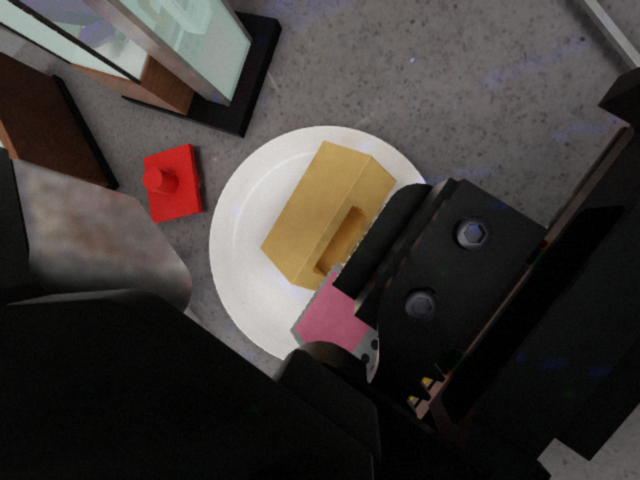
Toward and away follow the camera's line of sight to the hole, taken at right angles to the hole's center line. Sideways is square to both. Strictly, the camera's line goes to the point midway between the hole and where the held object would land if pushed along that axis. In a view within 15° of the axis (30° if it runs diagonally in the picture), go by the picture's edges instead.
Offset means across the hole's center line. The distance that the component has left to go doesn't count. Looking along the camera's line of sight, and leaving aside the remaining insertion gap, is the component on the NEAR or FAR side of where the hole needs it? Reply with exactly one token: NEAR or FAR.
NEAR

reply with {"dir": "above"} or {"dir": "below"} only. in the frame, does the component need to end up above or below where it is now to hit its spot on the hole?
{"dir": "above"}

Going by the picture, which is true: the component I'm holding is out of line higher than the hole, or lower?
lower

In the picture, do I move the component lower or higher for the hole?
Move it higher in the picture.
